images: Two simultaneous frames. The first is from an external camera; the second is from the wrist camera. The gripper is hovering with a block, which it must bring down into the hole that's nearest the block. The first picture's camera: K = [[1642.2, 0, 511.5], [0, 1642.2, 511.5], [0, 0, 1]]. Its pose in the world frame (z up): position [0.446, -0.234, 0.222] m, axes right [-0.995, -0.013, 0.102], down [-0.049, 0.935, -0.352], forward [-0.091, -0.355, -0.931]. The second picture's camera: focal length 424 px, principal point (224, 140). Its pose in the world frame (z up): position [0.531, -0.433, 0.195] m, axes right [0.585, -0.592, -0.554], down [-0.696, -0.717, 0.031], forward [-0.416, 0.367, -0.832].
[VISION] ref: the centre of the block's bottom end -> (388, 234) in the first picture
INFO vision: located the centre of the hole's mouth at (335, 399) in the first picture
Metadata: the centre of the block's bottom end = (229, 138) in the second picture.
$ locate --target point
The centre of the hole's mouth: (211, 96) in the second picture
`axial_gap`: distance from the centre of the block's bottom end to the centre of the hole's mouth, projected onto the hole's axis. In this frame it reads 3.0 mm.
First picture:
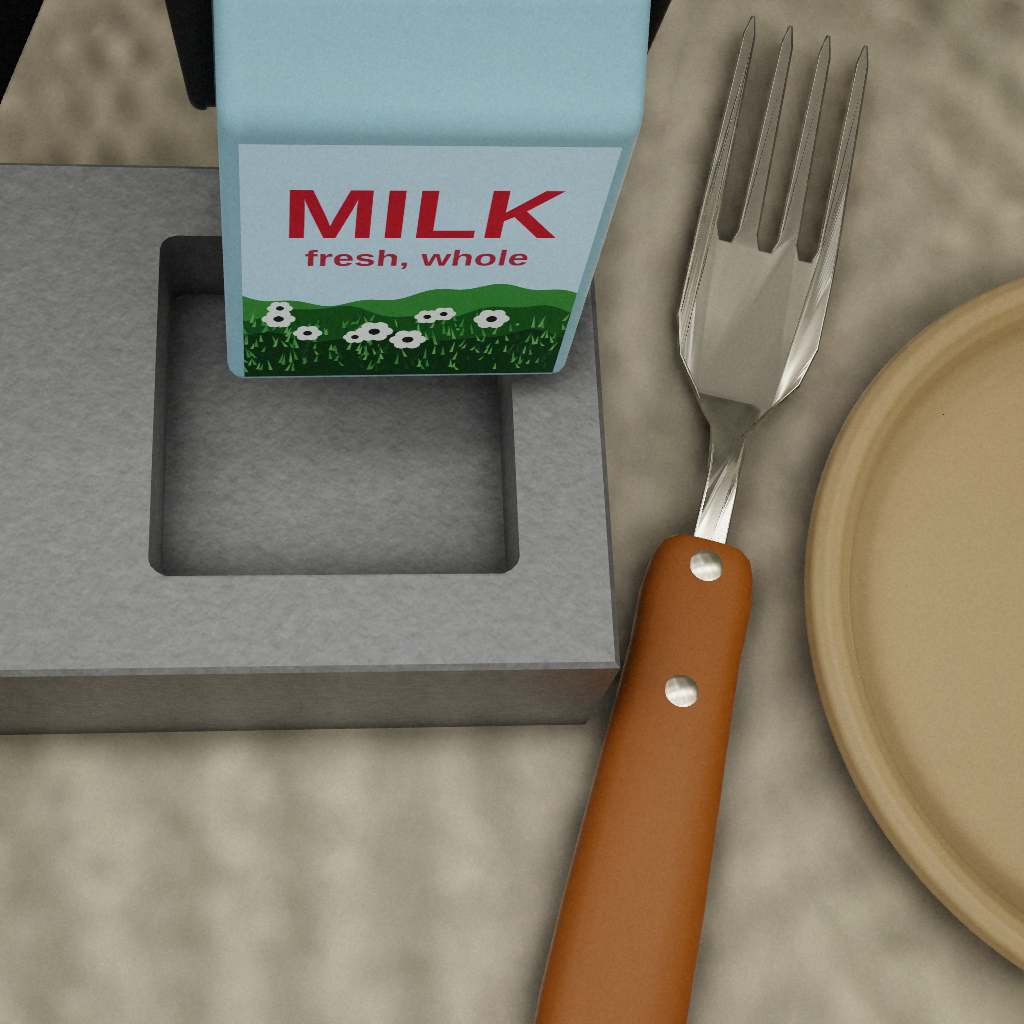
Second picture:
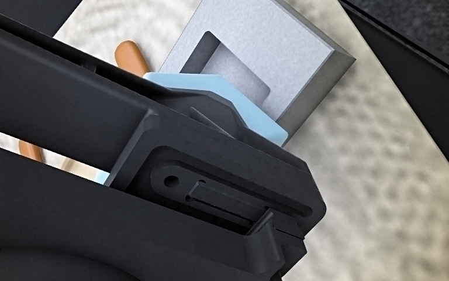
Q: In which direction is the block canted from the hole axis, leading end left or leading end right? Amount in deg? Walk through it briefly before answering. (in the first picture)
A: Leading end at (388, 234)
30 mm back along its center line: (404, 98)
If it were straight, that would be at (396, 114)
The difference has a component of 7.5 px right
At about 7.9 px/mm, that's 7.5 / 7.9 = 0.9 mm
Its back end leans asin(0.9 / 30) = 2° that way, so its leading end points left
Final answer: left, 2°
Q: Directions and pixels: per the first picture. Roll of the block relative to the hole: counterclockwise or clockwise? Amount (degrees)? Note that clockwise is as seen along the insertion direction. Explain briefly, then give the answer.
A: Across its leading end, its midline runs from (225, 234) to (547, 234)
Matched to the hole, that would run from (225, 229) to (547, 240)
So it's rolled about 2° counterclockwise
Final answer: counterclockwise, 2°
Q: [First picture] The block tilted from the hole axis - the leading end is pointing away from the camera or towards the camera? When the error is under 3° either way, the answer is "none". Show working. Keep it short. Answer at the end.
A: Leading end at (388, 234)
30 mm back along its center line: (404, 98)
If it were straight, that would be at (396, 114)
The difference has a component of 16.2 px away from the camera
At about 6.69 px/mm, that's 16.2 / 6.69 = 2.4 mm
Its back end leans asin(2.4 / 30) = 5° that way, so its leading end points towards the camera
Final answer: towards
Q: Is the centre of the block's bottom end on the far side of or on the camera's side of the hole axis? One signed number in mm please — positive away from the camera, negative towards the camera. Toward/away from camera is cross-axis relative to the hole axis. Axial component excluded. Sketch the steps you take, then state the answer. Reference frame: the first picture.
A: The first picture: leading end at (388, 234), hole at (335, 399)
The second picture: leading end at (229, 138), hole at (211, 96)
Let g be the gap along the axis, d the offset away from the first picture's camera, and s the offset to the right in the first picture
s ≈ 6.7 mm
In the first picture it looks 23.7 mm out along the axis: 0.41 g + 0.91 d - 0.03 s = 23.7
In the second picture it looks -11.1 mm out along the axis: 0.58 g - 0.65 d + 0.49 s = -11.1
Solving: g = 3.1 mm, d = 24.9 mm
Final answer: +24.9
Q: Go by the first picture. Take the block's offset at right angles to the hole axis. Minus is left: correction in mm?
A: -6.7 mm
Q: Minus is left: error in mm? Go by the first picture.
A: 6.7 mm
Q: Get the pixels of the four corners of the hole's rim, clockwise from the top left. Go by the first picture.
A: (160, 235), (505, 240), (520, 573), (147, 576)
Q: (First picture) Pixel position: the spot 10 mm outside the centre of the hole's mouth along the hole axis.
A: (335, 368)
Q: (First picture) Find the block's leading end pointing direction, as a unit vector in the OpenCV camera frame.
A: [-0.13, 0.42, 0.90]
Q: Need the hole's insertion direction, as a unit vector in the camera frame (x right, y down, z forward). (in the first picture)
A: [-0.10, 0.35, 0.93]
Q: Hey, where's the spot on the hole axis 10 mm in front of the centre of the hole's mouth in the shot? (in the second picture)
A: (200, 95)
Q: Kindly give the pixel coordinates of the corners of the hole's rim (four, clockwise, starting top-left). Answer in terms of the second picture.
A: (207, 28), (272, 90), (216, 164), (161, 101)
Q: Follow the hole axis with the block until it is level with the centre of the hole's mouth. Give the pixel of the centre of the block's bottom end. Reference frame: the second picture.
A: (233, 138)
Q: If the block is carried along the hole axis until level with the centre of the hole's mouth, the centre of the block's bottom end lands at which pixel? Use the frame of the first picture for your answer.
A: (388, 245)
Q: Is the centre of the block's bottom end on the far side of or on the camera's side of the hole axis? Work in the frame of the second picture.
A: camera's side
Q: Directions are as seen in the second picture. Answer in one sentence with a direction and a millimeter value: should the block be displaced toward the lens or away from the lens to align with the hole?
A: It should be displaced 14.0 mm away from the lens.
